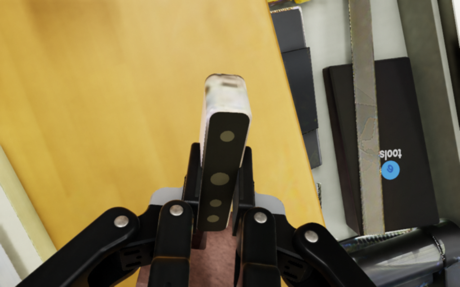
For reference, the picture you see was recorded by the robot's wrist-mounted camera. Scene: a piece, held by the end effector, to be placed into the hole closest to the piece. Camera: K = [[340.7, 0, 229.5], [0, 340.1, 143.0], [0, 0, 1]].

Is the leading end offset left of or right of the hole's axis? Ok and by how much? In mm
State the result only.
right, 7.1 mm
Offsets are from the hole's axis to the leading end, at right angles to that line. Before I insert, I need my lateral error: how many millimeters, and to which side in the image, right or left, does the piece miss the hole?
7.1 mm, right
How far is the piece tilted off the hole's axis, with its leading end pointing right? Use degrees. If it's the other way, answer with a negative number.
+5
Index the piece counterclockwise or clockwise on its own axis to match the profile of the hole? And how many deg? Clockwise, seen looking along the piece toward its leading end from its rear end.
clockwise, 7°
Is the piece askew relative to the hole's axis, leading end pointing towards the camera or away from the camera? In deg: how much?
away, 9°
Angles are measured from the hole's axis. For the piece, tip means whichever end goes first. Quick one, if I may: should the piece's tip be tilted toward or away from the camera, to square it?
Toward
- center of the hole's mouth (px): (191, 230)
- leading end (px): (209, 212)
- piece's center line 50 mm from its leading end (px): (219, 147)
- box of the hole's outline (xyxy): [172, 211, 208, 250]
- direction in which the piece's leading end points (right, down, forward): [-0.13, 0.73, 0.67]
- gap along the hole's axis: 16.9 mm
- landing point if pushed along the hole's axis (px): (203, 233)
